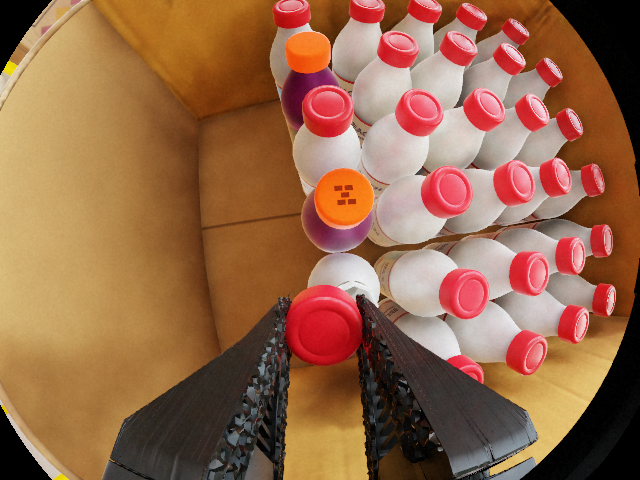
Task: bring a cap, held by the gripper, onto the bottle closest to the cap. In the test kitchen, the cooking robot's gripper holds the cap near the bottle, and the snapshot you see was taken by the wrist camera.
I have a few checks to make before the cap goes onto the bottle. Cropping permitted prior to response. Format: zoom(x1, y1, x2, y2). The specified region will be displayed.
zoom(250, 230, 420, 400)
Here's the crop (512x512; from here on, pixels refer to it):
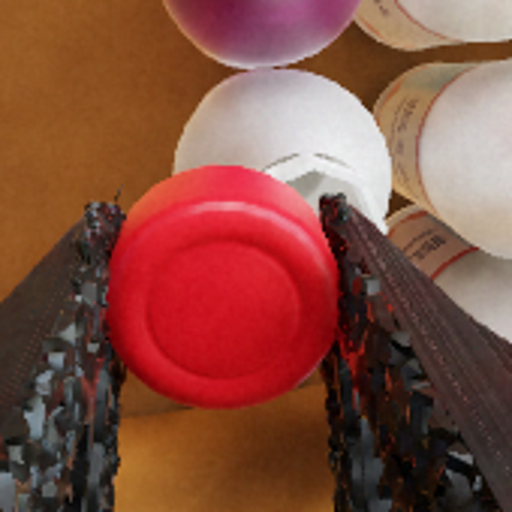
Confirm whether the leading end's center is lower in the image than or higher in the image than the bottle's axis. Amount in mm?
Lower, 0.2 mm
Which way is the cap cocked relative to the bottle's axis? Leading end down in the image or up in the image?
Up
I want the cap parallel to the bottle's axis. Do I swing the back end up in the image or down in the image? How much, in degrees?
Up, 6 deg
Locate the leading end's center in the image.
(221, 269)
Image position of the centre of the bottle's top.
(314, 233)
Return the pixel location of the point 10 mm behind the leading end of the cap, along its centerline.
(222, 300)
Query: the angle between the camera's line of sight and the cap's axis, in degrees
22 deg
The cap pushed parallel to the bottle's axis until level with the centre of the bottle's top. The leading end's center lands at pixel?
(221, 235)
